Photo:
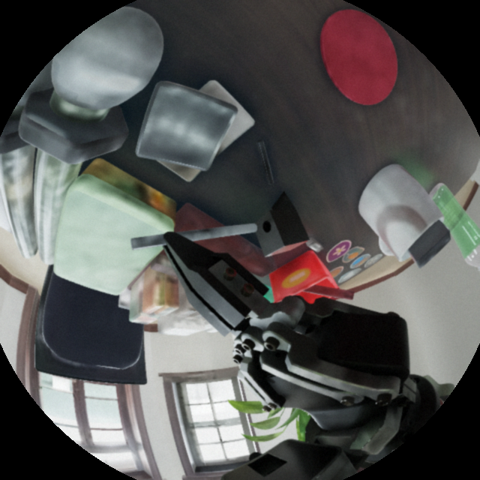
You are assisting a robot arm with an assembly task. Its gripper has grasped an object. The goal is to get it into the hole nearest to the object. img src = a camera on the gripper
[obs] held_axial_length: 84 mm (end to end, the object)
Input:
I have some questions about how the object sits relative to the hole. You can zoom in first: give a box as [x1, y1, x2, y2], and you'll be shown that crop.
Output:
[200, 190, 300, 290]
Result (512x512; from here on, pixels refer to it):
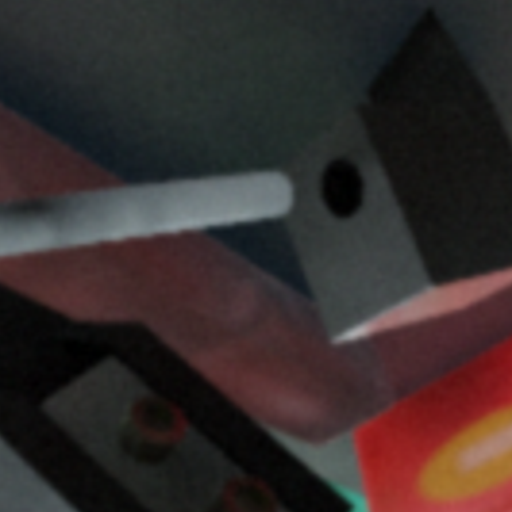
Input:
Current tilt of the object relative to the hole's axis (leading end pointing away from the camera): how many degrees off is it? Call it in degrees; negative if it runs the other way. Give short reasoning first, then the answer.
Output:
Leading end at (280, 193)
30 mm back along its center line: (96, 216)
If it were straight, that would be at (95, 215)
The difference has a component of 0.9 px closer to the camera
At about 3.83 px/mm, that's 0.9 / 3.83 = 0.2 mm
Its back end leans asin(0.2 / 30) = 0° that way
Answer: 0
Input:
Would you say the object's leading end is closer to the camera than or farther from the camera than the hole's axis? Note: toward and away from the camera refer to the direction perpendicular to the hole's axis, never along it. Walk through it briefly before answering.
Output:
Leading end at (280, 193), hole at (341, 188)
Gap along the axis ≈ 8.4 mm
Pushed straight in, it lands at (323, 188)
Its miss has a component of 17.9 px farther from the camera
Scale that way ≈ 4.65 px/mm
Offset = 17.9 / 4.65 = 3.8 mm
Answer: farther
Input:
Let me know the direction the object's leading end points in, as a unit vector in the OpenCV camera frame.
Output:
[0.81, -0.13, 0.58]
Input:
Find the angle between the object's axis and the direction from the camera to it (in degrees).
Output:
50°
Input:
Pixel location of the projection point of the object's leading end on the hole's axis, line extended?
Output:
(298, 193)
